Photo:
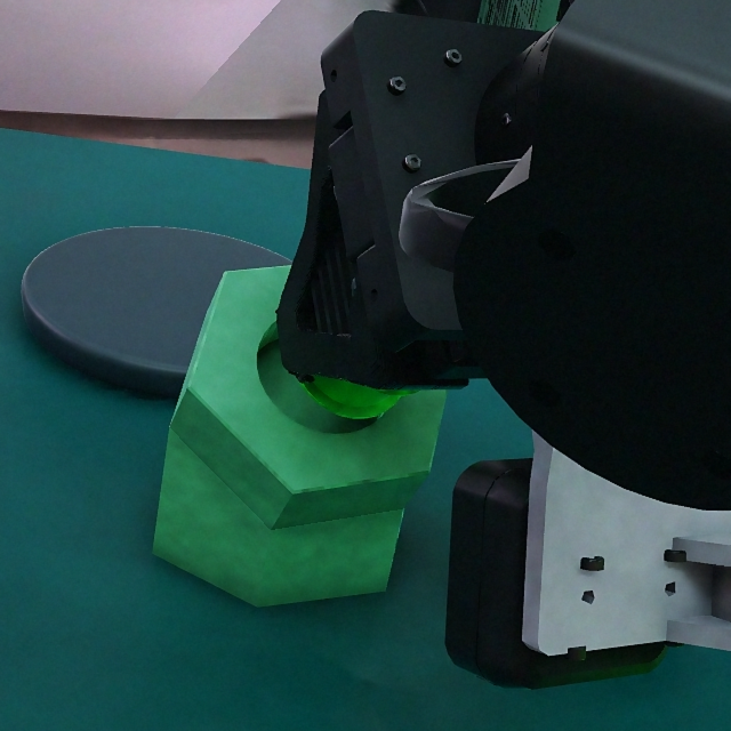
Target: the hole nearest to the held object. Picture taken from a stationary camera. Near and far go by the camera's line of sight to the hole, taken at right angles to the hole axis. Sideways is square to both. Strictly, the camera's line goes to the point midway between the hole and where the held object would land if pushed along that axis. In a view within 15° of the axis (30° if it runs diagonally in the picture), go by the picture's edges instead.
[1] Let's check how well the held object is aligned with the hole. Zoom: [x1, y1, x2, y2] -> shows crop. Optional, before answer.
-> [260, 250, 560, 550]
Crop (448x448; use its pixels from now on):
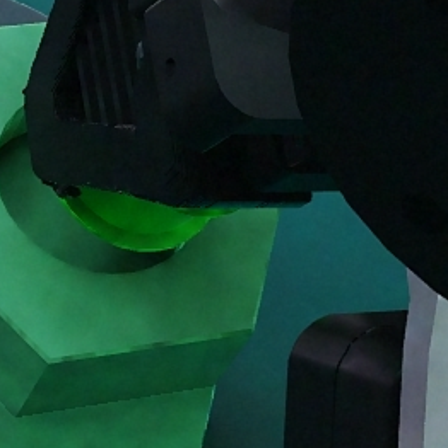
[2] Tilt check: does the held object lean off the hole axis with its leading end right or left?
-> Left
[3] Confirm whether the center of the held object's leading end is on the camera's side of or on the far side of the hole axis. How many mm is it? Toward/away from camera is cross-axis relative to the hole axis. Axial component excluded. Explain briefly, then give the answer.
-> Leading end at (126, 155), hole at (98, 178)
Gap along the axis ≈ 7.3 mm
Pushed straight in, it lands at (113, 177)
Its miss has a component of 8.7 px away from the camera
Scale that way ≈ 4.92 px/mm
Offset = 8.7 / 4.92 = 1.8 mm
Final answer: Far side, 1.8 mm
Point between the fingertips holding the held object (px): (128, 140)
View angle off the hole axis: 35°
